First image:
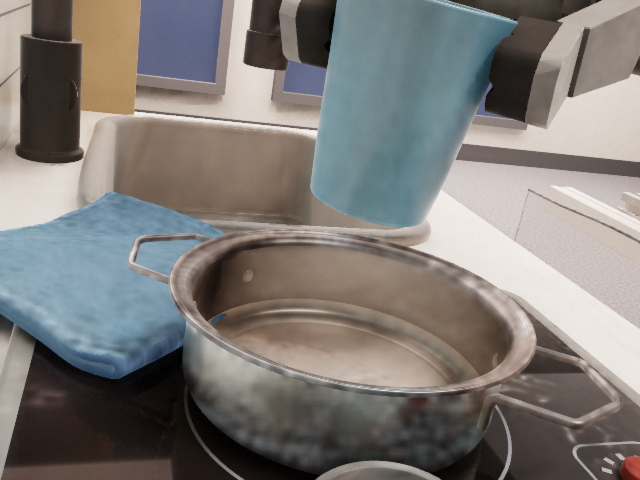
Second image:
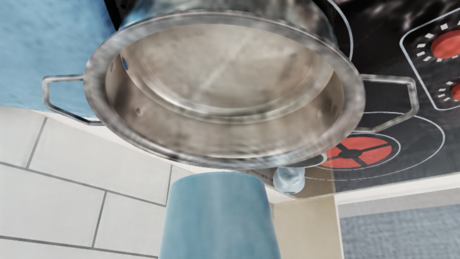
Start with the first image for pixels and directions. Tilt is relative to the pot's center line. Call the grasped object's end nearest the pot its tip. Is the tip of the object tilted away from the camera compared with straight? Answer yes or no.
yes
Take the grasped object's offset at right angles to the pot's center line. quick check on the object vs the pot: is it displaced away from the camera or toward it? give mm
toward the camera, 0.9 mm
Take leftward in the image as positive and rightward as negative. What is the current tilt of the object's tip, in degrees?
6°
